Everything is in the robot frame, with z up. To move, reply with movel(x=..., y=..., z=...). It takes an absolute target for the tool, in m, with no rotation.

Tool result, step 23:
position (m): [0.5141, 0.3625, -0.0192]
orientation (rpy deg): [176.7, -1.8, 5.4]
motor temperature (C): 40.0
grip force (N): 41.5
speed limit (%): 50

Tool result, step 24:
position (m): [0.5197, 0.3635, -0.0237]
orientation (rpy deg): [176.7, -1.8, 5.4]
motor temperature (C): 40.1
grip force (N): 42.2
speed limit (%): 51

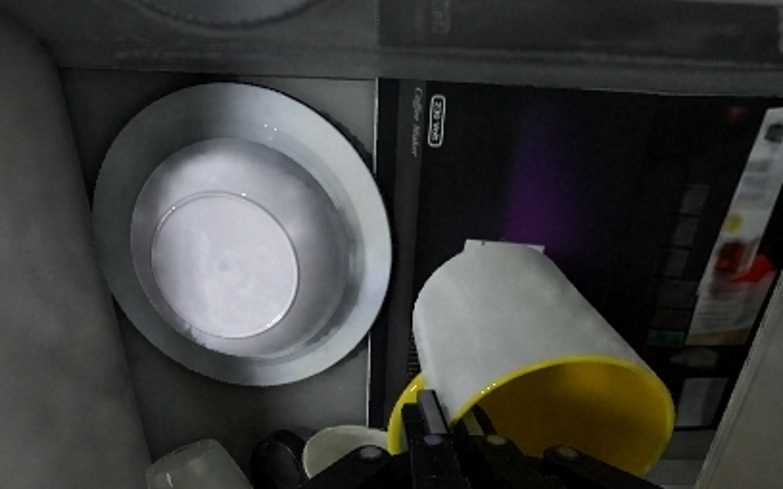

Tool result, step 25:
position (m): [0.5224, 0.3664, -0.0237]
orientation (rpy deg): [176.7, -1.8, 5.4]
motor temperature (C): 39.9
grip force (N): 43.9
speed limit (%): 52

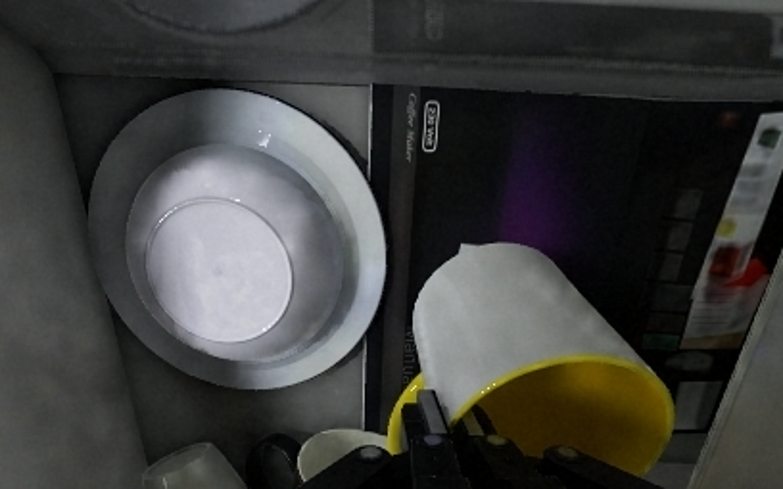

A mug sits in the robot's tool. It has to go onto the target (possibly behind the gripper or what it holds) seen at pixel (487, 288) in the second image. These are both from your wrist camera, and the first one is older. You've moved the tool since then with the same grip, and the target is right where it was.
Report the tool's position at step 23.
[0.5141, 0.3625, -0.0192]
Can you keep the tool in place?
movel(x=0.5224, y=0.3664, z=-0.0237)
